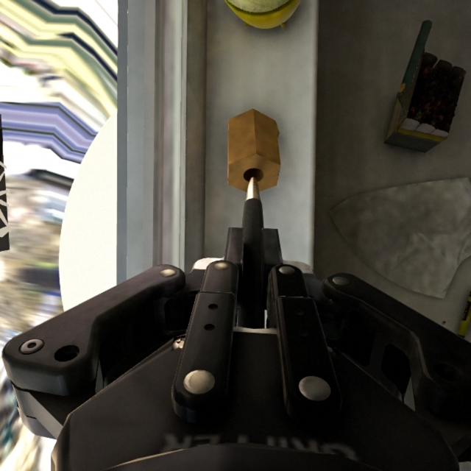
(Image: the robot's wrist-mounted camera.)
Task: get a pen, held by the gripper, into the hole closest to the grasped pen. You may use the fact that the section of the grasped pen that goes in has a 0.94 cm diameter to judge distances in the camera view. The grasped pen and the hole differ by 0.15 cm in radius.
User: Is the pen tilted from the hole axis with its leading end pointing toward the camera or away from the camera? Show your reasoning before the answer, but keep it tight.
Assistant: If it were straight, the pen would be seen about 47° from end-on
It's seen about 37° from end-on
Its tail end leans 47 - 37 = 10° toward the camera, so its leading end points away from the camera
So: Away

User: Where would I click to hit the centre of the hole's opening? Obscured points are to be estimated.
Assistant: (253, 175)

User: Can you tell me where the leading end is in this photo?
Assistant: (253, 179)

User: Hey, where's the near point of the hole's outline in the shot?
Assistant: (253, 168)

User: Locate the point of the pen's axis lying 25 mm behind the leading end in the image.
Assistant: (252, 206)

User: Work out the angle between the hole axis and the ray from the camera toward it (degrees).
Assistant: 46°

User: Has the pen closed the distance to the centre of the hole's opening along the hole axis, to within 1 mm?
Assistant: No

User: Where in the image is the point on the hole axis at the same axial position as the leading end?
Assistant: (253, 181)

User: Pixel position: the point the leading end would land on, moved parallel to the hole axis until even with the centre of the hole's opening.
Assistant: (253, 173)

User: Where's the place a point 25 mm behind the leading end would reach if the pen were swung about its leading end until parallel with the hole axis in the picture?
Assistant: (255, 212)
